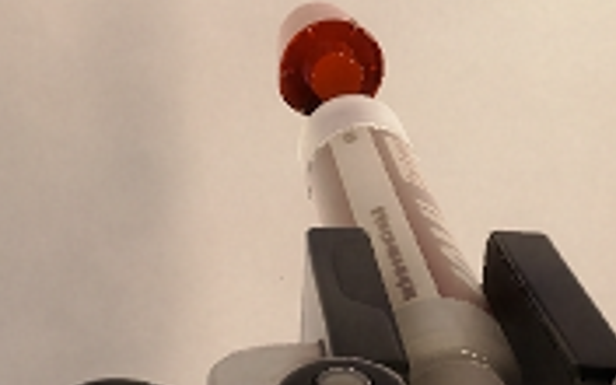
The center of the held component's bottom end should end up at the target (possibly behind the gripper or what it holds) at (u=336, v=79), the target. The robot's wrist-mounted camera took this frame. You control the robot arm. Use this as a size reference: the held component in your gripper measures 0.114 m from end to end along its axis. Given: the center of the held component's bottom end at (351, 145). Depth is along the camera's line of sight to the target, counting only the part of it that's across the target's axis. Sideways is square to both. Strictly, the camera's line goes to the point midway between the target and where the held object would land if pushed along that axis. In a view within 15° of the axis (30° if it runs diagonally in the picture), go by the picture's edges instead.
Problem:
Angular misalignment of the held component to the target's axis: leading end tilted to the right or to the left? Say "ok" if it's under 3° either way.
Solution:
ok
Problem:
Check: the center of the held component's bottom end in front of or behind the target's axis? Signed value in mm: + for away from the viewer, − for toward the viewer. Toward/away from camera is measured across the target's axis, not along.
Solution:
9
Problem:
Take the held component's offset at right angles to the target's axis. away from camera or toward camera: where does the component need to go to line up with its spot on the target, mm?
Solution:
toward camera, 9 mm
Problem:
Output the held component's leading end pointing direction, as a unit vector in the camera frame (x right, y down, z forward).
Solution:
[0.00, -0.35, 0.94]
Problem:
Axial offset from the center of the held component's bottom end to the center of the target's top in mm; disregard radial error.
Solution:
8 mm
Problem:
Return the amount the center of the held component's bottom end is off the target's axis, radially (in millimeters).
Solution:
9
